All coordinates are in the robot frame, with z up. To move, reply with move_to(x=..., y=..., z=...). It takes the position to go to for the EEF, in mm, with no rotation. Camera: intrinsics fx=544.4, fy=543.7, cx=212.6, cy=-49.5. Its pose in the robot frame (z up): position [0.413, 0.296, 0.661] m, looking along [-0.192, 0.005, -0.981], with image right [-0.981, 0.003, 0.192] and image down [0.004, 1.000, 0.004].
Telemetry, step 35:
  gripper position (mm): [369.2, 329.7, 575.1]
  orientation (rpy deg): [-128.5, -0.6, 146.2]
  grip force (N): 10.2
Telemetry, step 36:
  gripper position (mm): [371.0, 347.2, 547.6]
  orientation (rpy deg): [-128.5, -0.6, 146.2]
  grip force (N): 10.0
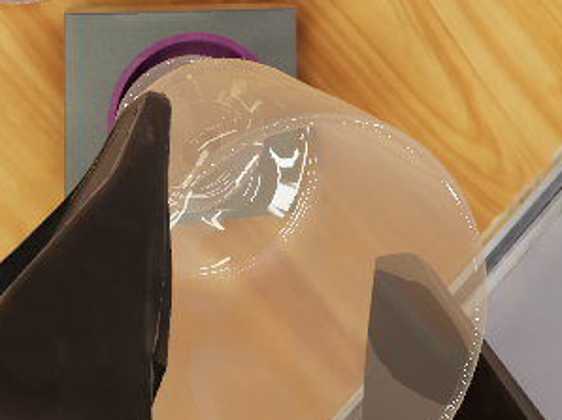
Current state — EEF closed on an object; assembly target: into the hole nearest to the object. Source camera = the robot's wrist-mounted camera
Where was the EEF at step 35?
[369.2, 329.7, 575.1]
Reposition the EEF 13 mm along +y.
move_to(x=371.0, y=360.2, z=547.6)
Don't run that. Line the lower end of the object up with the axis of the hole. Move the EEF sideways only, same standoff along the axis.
move_to(x=367.5, y=345.9, z=547.6)
